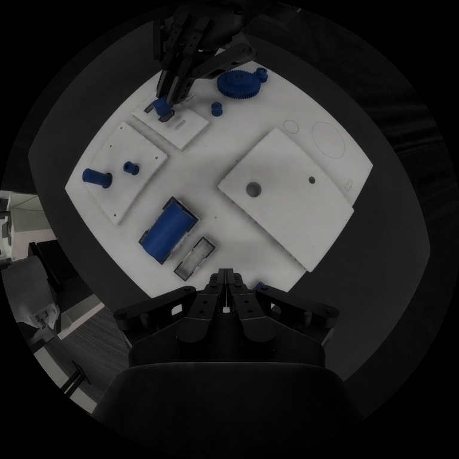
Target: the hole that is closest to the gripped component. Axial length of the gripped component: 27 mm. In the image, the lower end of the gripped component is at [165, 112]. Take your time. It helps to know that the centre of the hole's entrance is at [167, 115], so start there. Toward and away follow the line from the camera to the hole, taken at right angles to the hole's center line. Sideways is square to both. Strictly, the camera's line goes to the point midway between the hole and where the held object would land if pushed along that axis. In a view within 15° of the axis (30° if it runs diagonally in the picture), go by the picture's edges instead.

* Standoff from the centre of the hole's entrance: 7 mm
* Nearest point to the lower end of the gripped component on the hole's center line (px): [165, 113]
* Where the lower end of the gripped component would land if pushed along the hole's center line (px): [167, 115]

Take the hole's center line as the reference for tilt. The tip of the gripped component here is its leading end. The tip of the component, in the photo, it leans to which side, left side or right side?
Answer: left

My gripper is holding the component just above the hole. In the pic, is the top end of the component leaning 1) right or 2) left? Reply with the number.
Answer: 1
